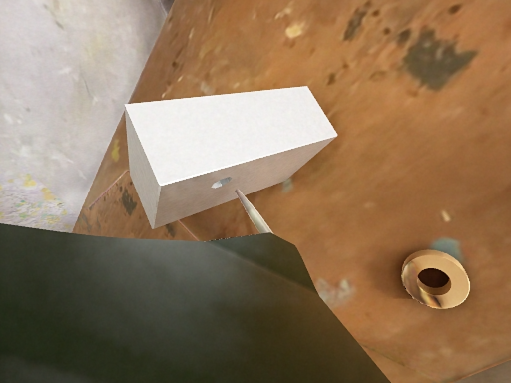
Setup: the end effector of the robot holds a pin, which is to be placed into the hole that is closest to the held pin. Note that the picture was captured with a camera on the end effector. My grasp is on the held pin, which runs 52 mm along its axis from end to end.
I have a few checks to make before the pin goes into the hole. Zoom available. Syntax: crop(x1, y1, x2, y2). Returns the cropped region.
crop(190, 150, 290, 250)
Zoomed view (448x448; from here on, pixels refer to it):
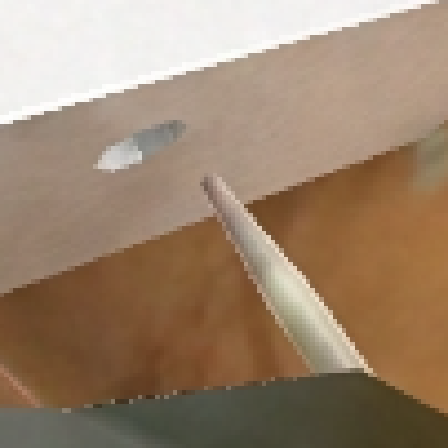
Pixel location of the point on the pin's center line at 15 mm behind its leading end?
x=288, y=294
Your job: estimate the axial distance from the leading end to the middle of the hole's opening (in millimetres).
4
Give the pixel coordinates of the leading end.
x=204, y=175
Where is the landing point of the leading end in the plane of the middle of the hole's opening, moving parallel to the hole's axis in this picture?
x=186, y=138
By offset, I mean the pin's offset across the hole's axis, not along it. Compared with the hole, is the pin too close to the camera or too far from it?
Too far
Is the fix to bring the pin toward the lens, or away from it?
Toward the lens, 4 mm.
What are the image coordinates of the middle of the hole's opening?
x=142, y=146
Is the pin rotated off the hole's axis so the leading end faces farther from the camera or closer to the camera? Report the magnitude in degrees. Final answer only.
8 deg farther
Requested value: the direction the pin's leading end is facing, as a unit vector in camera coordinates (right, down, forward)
[-0.56, -0.77, 0.31]
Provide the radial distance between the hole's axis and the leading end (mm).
6
